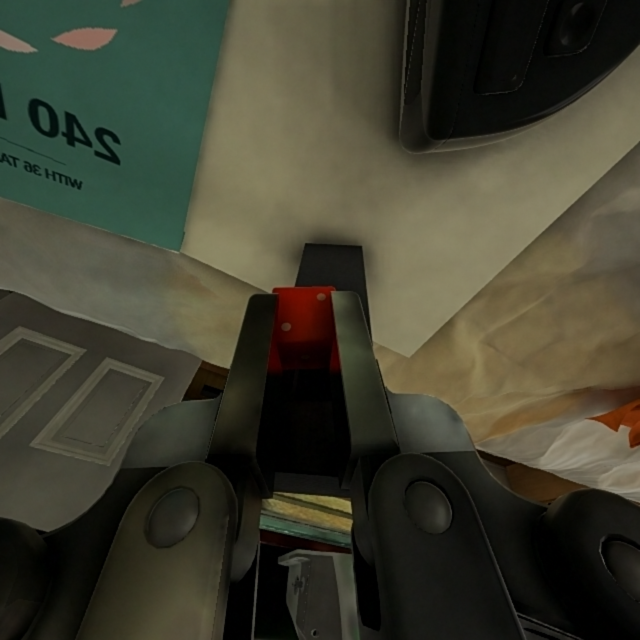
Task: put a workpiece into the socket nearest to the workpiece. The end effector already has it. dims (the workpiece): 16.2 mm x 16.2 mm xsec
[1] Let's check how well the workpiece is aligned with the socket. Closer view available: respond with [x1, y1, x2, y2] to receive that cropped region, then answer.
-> [210, 230, 400, 420]
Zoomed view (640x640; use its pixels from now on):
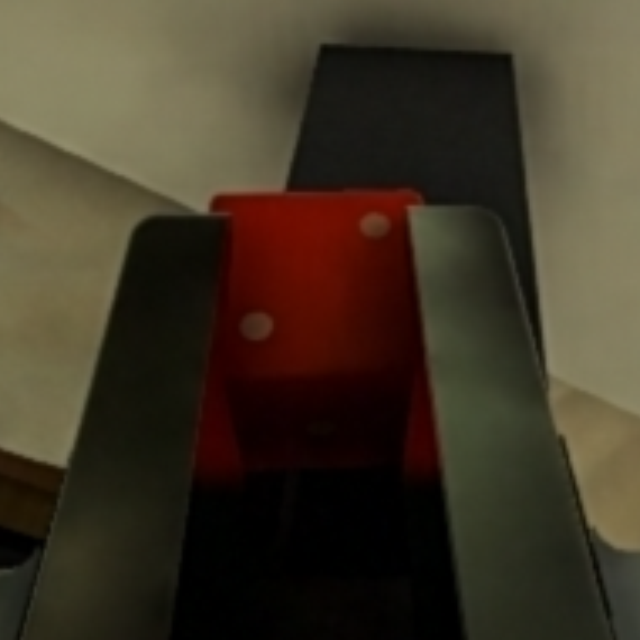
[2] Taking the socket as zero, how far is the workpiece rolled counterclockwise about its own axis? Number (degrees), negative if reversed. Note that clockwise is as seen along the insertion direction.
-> 7
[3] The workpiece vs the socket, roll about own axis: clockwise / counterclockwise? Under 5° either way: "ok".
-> counterclockwise
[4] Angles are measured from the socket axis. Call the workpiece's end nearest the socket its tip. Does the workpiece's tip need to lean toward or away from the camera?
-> It needs to lean toward the camera.
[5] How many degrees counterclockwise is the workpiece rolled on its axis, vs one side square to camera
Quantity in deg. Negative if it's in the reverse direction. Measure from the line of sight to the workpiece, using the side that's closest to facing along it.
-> 0
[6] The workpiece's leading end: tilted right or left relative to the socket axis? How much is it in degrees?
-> left, 1°
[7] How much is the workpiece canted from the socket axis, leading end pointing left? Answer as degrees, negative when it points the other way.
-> 1
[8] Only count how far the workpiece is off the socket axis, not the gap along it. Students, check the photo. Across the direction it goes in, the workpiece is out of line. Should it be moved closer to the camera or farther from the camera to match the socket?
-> Closer
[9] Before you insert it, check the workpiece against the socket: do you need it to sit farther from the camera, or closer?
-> Closer
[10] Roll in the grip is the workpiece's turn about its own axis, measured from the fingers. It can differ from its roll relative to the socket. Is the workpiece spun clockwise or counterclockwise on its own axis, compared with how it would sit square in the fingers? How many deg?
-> counterclockwise, 1°
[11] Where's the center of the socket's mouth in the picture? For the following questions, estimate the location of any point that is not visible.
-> [386, 484]
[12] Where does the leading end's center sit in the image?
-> [321, 384]
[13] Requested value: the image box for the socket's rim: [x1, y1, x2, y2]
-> [269, 402, 491, 583]
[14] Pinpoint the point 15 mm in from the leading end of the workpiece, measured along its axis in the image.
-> [318, 282]
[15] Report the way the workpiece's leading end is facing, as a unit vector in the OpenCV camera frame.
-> [-0.03, 0.55, 0.83]
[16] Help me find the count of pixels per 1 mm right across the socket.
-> 11.2
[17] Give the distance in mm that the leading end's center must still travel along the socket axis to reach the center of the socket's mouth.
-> 10 mm
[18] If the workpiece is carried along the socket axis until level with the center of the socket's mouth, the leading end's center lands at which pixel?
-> [322, 457]
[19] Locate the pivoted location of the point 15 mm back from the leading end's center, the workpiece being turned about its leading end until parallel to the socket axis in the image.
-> [317, 244]
